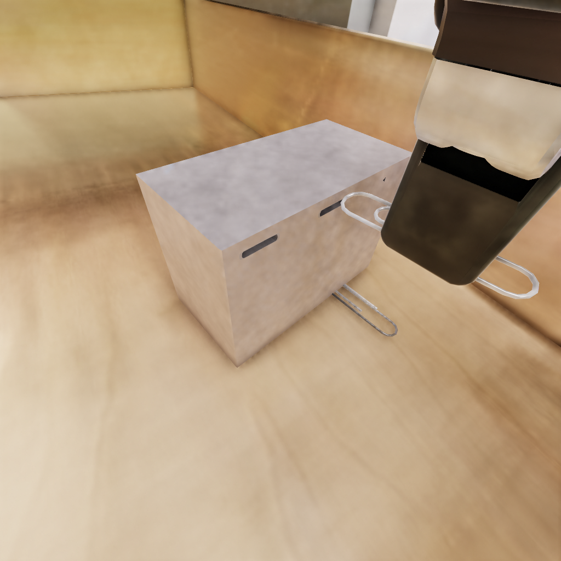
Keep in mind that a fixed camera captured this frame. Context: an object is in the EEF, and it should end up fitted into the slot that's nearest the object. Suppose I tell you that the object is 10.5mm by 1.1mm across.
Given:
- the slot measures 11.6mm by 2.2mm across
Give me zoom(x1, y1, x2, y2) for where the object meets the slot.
zoom(300, 160, 410, 270)
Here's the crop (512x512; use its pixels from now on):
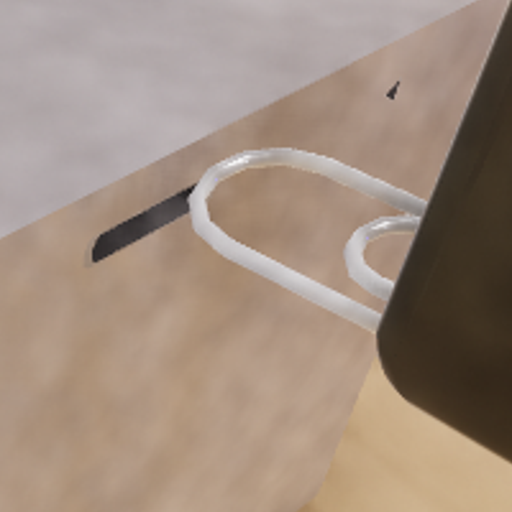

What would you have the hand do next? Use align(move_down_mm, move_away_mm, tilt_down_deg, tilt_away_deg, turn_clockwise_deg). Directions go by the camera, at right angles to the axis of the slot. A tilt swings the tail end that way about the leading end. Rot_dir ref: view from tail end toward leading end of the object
align(4.1, 0.3, 2, 1, 12)
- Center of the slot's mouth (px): (152, 219)
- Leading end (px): (206, 172)
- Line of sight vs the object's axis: 62°
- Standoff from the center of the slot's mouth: 1.8 mm
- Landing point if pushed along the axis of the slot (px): (183, 159)
